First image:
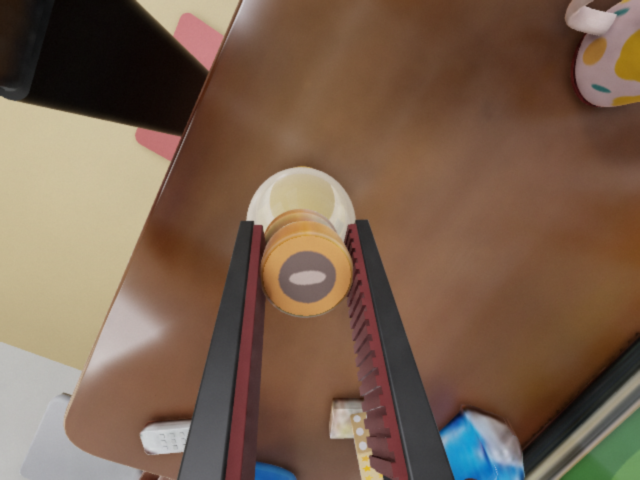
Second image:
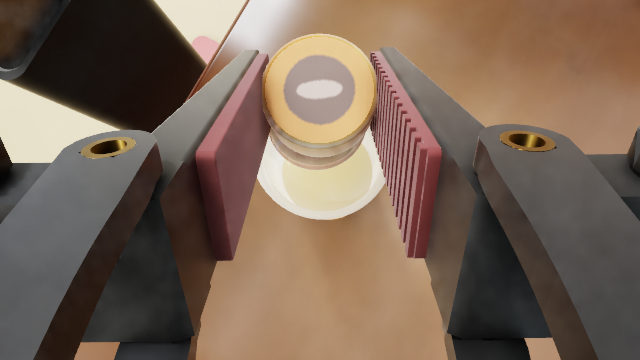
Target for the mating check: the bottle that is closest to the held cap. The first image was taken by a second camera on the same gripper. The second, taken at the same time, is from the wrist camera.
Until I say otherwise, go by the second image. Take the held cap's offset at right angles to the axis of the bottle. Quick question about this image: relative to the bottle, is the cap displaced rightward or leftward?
It's displaced rightward.

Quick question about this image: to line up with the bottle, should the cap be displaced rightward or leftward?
It should be displaced leftward.

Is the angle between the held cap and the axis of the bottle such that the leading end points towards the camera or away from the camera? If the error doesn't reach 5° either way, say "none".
none

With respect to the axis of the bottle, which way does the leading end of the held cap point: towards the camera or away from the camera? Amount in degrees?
away, 1°

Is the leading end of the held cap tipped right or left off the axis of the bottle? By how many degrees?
left, 1°
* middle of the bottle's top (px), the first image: (301,251)
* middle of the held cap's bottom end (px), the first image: (305,262)
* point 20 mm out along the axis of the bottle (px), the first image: (300,269)
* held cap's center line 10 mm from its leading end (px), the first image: (307,273)
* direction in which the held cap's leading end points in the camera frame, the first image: [-0.09, -0.30, 0.95]
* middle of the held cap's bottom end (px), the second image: (320,104)
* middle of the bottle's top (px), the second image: (316,116)
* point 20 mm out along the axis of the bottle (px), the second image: (312,97)
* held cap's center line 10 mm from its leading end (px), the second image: (319,93)
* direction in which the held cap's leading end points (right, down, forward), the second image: [0.01, 0.09, 1.00]
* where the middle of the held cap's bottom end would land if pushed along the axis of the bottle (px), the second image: (321,115)
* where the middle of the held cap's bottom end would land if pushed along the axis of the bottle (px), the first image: (305,250)

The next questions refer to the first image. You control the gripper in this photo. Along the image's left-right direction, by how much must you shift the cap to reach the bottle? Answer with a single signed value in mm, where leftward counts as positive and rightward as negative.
+1.9 mm
